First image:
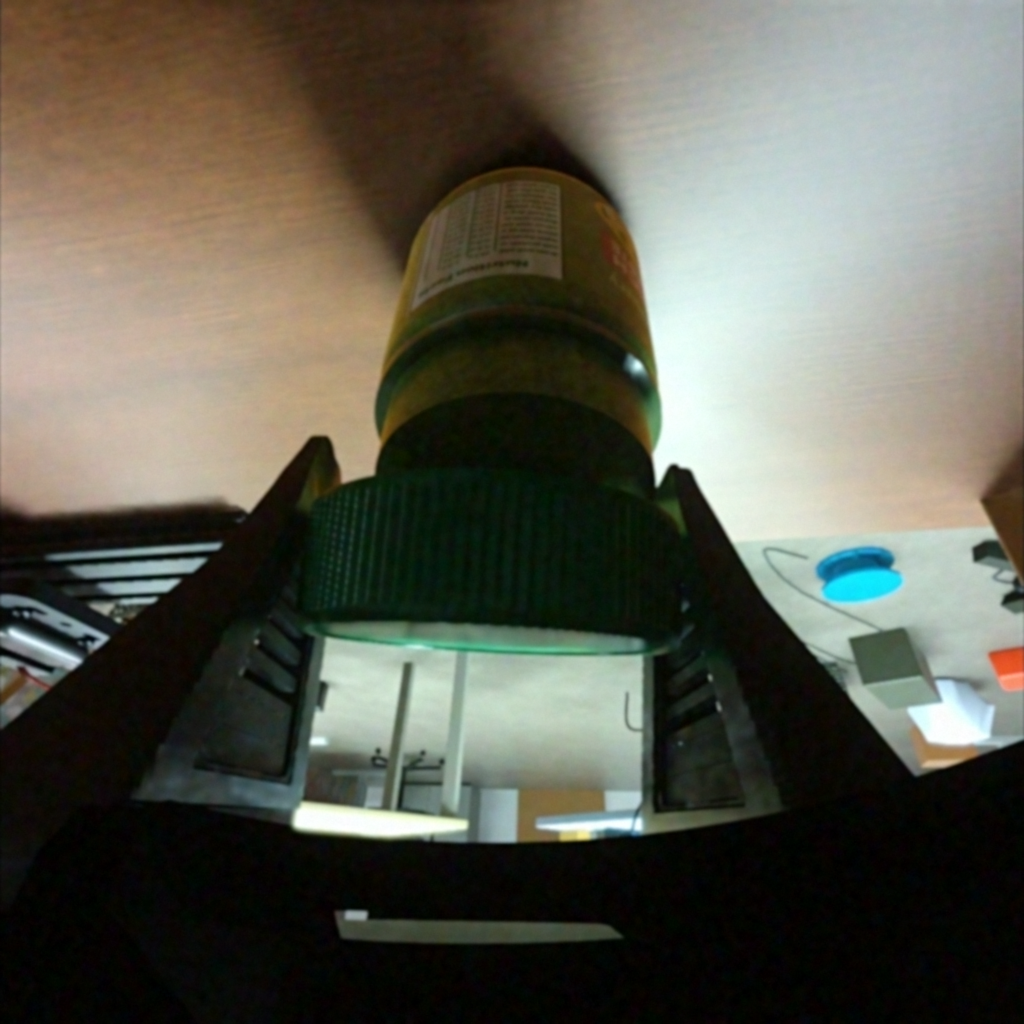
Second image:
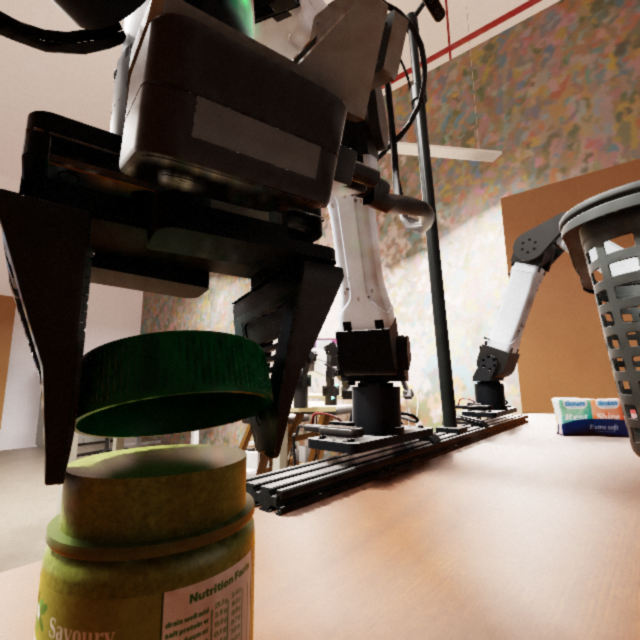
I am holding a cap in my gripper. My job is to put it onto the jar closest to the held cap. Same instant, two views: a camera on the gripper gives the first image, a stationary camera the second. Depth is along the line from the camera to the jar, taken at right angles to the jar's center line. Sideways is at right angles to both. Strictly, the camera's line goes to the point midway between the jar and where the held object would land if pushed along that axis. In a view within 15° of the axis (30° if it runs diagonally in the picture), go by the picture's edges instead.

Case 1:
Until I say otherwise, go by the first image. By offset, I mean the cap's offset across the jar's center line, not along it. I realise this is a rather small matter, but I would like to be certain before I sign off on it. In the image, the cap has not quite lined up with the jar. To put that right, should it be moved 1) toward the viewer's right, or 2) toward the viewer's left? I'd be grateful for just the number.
1
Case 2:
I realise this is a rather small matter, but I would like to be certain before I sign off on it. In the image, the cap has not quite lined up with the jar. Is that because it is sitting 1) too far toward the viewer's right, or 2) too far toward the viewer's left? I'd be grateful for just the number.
2
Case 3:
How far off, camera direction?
7.0 mm too close to the camera.
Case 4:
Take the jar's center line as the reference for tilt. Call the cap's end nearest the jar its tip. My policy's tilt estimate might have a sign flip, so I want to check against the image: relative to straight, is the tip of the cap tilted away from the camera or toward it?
The tip is tilted toward the camera.
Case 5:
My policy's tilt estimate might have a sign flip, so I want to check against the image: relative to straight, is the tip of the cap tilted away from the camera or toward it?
The tip is tilted toward the camera.
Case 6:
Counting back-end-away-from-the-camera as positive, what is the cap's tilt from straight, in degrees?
17 degrees
